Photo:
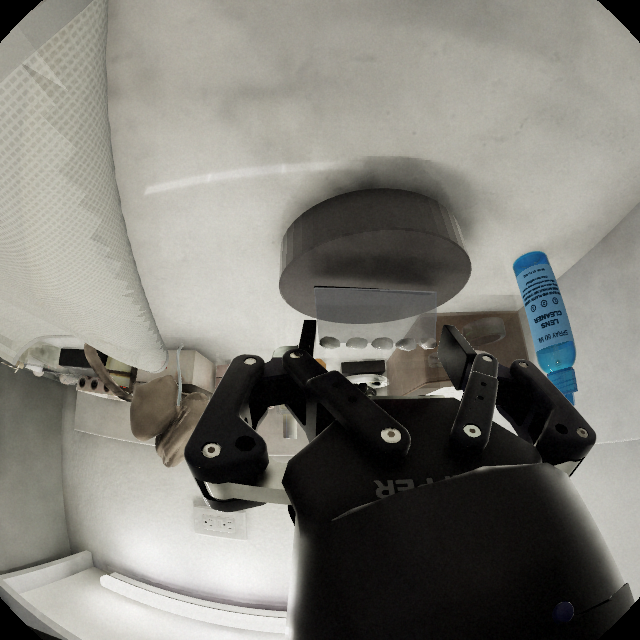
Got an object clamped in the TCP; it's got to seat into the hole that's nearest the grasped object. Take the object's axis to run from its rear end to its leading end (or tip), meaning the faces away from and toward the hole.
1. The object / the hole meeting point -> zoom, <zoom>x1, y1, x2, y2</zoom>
<zoom>270, 200, 490, 420</zoom>
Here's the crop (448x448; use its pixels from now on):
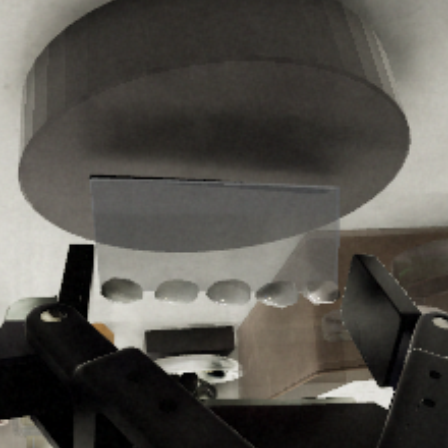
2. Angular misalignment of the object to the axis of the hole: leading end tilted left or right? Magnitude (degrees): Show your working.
Leading end at x=223, y=181
30 mm back along its center line: x=231, y=286
If it were straight, that would be at x=235, y=283
The difference has a component of 4.1 px left
At about 3.72 px/mm, that's 4.1 / 3.72 = 1.1 mm
Its rear end leans asin(1.1 / 30) = 2° that way, so its leading end points right
So: 2° right
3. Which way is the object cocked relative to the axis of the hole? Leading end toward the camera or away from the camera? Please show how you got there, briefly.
If it were straight, the object would be seen about 63° from end-on
It's seen about 71° from end-on
Its rear end leans 71 - 63 = 8° away from the camera, so its leading end points toward the camera
So: Toward
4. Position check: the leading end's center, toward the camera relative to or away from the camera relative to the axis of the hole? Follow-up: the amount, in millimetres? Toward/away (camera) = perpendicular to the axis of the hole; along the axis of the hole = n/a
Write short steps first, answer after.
Leading end at x=223, y=181, hole at x=217, y=183
Gap along the axis ≈ 3.8 mm
Pushed straight in, it lands at x=221, y=169
Its miss has a component of 13.0 px toward the camera
Scale that way ≈ 1.57 px/mm
Offset = 13.0 / 1.57 = 8.3 mm
So: 8.3 mm toward
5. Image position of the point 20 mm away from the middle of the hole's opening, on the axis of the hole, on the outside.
x=225, y=246
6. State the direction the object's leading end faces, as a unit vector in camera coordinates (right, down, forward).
[-0.02, -0.97, 0.23]
